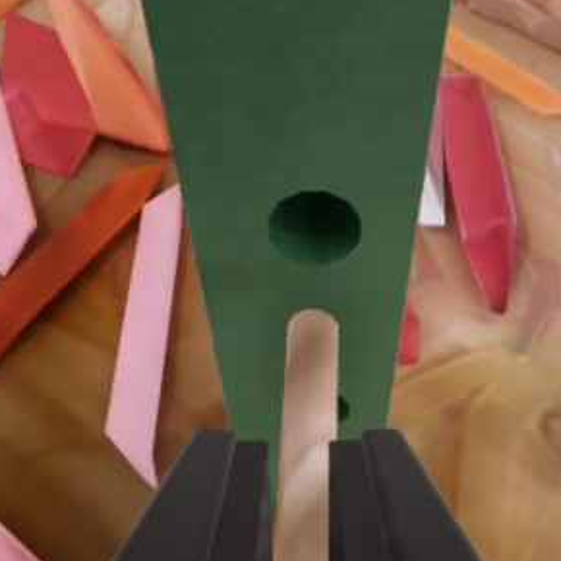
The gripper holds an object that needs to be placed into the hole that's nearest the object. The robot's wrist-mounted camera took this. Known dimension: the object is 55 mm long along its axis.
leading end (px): x=313, y=325
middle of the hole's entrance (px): x=314, y=230
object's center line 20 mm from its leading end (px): x=309, y=439
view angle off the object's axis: 42°
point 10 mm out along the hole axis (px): x=314, y=287
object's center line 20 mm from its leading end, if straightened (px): x=312, y=452
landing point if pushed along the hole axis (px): x=313, y=260
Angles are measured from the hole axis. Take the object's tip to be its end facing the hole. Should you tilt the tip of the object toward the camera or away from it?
toward
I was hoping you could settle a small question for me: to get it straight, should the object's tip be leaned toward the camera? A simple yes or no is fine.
Yes
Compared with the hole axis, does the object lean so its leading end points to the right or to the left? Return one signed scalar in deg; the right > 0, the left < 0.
+1
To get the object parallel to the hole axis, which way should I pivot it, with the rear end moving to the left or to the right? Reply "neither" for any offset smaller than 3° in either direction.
neither
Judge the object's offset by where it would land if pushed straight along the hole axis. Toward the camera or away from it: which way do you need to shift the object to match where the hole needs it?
Toward
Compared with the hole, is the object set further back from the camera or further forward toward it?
Further back
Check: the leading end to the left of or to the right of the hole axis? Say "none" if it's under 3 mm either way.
none
